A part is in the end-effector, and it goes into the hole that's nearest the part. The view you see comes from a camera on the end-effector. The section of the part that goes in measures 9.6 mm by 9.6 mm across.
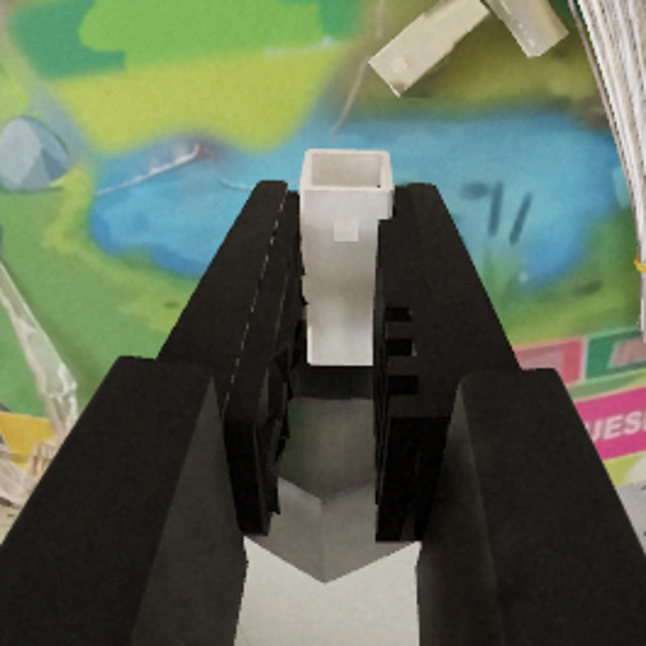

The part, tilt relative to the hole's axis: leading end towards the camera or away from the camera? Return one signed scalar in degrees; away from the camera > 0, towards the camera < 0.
+3
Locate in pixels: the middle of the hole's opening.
(331, 368)
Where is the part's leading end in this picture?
(342, 341)
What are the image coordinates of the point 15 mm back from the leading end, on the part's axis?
(345, 251)
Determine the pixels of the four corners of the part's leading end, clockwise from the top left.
(311, 318), (374, 320), (376, 365), (307, 364)
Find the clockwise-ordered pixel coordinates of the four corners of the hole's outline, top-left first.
(293, 338), (374, 340), (375, 400), (283, 397)
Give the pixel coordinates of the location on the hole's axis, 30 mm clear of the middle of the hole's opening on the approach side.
(329, 175)
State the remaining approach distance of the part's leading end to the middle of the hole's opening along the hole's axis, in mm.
5.4 mm
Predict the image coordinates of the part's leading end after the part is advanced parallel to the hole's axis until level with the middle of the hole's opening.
(342, 369)
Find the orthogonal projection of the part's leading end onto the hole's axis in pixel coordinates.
(331, 340)
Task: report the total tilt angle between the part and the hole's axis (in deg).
3
